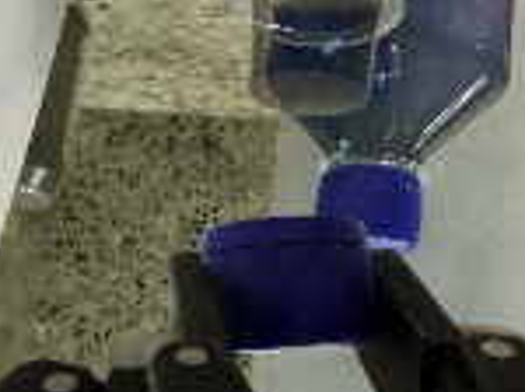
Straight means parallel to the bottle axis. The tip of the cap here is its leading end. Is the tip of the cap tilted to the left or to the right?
The tip is tilted to the left.
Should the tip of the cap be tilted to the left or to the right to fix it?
The tip should be tilted to the right.
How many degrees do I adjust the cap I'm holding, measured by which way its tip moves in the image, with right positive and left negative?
10°
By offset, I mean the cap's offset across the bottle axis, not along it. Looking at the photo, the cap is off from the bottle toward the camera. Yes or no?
Yes
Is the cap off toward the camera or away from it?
toward
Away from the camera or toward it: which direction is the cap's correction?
Away from the camera.
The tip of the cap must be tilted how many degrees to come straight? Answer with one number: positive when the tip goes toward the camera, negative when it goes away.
-6°
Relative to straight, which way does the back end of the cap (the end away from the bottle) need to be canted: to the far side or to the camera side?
Camera side
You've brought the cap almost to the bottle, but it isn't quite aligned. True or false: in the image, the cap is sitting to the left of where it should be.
True
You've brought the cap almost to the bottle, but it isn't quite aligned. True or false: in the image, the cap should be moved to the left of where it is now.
False
